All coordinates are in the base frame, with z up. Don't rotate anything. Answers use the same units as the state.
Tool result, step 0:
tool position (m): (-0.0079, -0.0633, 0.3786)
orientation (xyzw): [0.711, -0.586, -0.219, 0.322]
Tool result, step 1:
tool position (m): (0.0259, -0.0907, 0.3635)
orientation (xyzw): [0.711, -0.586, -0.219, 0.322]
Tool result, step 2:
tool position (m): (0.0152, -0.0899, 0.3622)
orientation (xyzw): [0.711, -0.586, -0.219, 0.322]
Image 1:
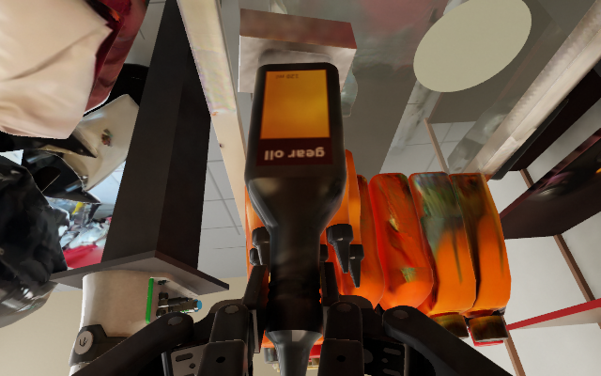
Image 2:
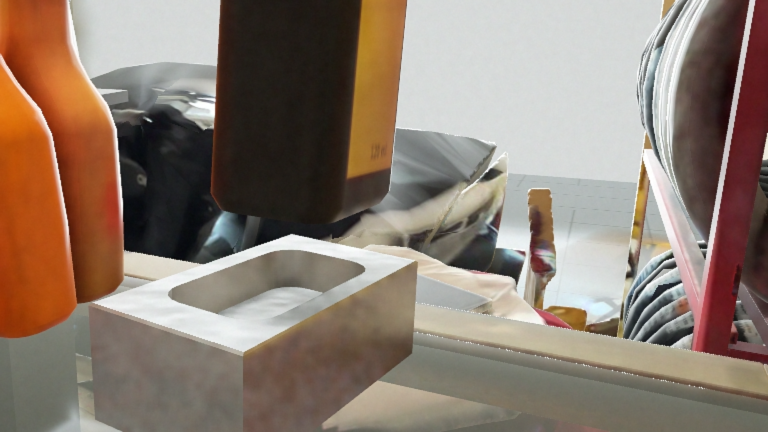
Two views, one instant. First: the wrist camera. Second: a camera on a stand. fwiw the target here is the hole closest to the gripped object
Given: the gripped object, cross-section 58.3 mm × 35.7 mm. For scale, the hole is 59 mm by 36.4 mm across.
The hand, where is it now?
(0.0152, -0.0899, 0.3622)
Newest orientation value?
[0.711, -0.586, -0.219, 0.322]
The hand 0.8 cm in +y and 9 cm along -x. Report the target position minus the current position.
(-0.0900, 0.0080, 0.0000)
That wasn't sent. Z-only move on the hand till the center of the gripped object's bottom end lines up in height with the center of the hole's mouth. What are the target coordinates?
(0.0152, -0.0899, 0.3381)
